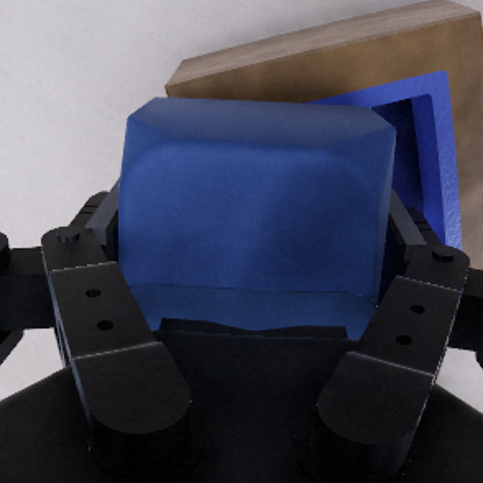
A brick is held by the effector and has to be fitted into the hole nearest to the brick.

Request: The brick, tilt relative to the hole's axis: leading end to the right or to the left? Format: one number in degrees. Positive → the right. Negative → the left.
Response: -2
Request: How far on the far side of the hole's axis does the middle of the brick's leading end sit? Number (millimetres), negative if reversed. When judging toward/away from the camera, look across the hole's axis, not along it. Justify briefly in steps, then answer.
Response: Leading end at x=256, y=208, hole at x=348, y=212
Gap along the axis ≈ 8.0 mm
Pushed straight in, it lands at x=256, y=196
Its miss has a component of 29.0 px nearer to the camera
Scale that way ≈ 2.72 px/mm
Offset = 29.0 / 2.72 = 10.7 mm
Final answer: -10.7
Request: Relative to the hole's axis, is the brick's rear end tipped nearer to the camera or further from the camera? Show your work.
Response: If it were straight, the brick would be seen about 28° from end-on
It's seen about 20° from end-on
Its rear end leans 28 - 20 = 8° nearer to the camera, so its leading end points further from the camera
Final answer: nearer
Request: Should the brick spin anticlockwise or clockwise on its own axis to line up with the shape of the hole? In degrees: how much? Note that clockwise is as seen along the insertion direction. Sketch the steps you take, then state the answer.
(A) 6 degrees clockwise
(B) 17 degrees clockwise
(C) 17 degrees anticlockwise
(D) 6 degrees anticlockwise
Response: Across its leading end, its midline runs from x=152, y=202 to x=360, y=211
Matched to the hole, that would run from x=157, y=231 to x=358, y=182
So it's rolled about 17° clockwise
Final answer: C
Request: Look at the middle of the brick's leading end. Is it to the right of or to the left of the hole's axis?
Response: left
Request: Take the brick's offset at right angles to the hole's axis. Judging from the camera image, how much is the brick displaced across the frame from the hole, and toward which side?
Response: 28.7 mm toward the left
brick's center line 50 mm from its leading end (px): x=255, y=284
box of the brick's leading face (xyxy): [152, 96, 369, 304]
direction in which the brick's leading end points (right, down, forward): [0.02, -0.20, 0.98]
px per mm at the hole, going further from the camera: 2.6
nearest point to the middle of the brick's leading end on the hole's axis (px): x=351, y=224
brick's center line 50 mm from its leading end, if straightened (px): x=252, y=311
